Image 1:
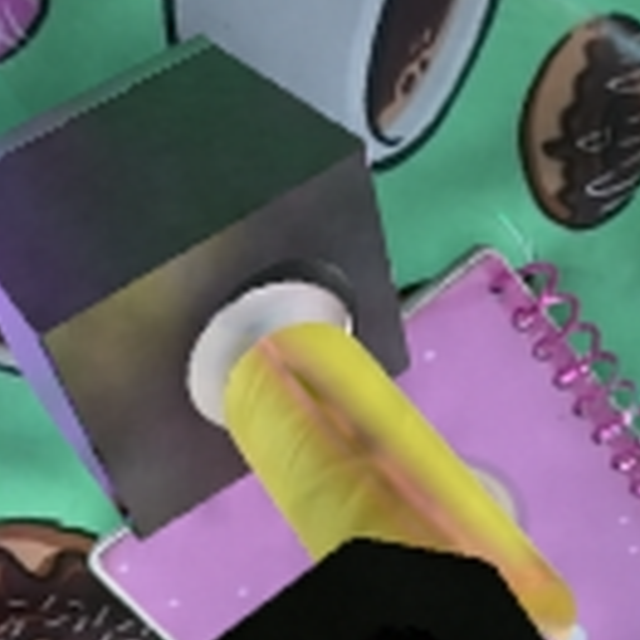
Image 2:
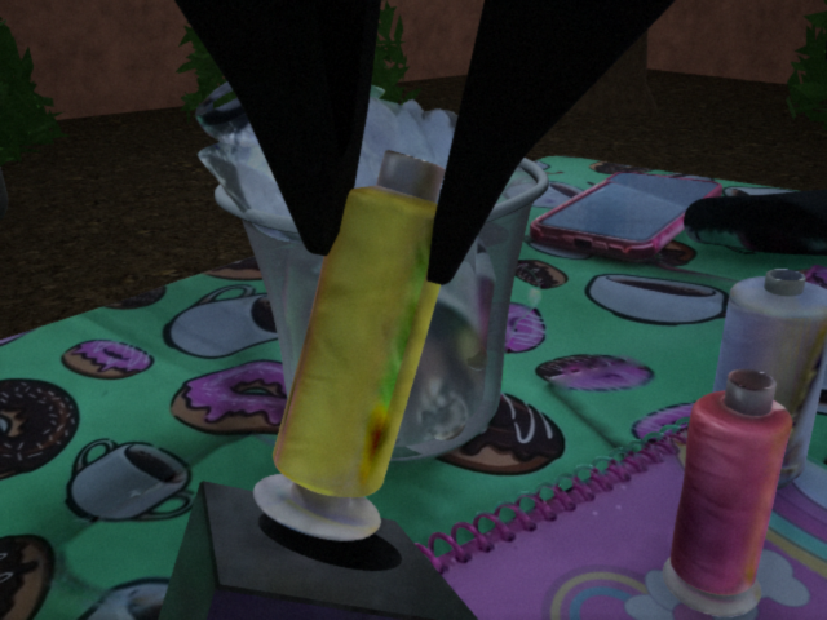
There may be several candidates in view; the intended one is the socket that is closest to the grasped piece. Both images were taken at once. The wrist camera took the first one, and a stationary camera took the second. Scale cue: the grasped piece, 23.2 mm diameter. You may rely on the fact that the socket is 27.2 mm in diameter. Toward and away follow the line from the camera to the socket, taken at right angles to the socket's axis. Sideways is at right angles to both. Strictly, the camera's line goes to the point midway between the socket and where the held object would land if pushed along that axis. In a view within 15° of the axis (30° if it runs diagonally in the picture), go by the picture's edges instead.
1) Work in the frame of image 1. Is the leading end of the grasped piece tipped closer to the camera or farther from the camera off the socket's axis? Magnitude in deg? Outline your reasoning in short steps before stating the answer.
Leading end at [269, 356]
30 mm back along its center line: [378, 501]
If it were straight, that would be at [411, 492]
The difference has a component of 14.7 px closer to the camera
At about 4.88 px/mm, that's 14.7 / 4.88 = 3.0 mm
Its tail end leans asin(3.0 / 30) = 6° that way, so its leading end points farther from the camera
=> Farther, 6°
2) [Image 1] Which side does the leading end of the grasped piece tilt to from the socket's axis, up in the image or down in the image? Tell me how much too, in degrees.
Up, 6°
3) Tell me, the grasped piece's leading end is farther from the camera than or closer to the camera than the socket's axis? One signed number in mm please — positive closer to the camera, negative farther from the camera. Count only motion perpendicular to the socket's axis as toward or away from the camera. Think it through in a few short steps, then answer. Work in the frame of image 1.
Image 1: leading end at [269, 356], socket at [277, 347]
Image 2: leading end at [316, 508], socket at [330, 538]
Let g be the gap along the axis, d the offset away from image 1's camera, and s the offset downward in image 1
s ≈ 1.5 mm
In image 1 it looks 0.1 mm out along the axis: 0.74 g + 0.68 d = 0.1
In image 2 it looks -3.9 mm across the axis (right is positive): 0.79 d + 0.62 s = -3.9
Solving: g = 5.8 mm, d = -6.1 mm
=> +6.1
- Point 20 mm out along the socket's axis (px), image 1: [362, 428]
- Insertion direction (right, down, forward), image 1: [-0.49, -0.43, 0.76]
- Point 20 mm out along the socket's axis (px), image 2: [362, 433]
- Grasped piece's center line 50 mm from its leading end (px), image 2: [394, 235]
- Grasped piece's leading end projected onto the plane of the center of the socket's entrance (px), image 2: [307, 540]
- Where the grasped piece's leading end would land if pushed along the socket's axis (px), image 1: [246, 333]
